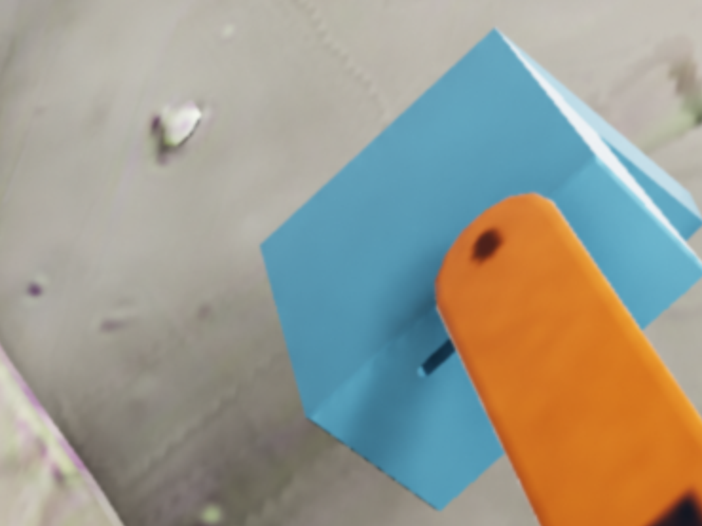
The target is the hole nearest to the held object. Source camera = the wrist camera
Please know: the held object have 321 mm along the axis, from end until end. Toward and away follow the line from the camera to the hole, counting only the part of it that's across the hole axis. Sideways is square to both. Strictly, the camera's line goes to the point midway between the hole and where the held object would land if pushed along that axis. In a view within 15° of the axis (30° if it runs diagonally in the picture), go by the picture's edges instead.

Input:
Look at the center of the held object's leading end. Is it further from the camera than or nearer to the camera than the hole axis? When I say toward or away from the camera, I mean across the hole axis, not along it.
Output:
Nearer
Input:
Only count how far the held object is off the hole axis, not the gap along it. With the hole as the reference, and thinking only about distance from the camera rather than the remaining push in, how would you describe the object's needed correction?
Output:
Further from the camera
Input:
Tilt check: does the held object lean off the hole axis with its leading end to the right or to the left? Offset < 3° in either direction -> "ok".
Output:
ok
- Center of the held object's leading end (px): (475, 221)
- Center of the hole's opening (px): (474, 324)
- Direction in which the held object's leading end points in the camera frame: [-0.31, -0.44, 0.85]
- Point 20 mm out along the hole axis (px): (535, 449)
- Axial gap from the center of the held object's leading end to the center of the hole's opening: 2 mm
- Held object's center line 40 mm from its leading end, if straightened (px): (630, 498)
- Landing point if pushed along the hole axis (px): (470, 213)
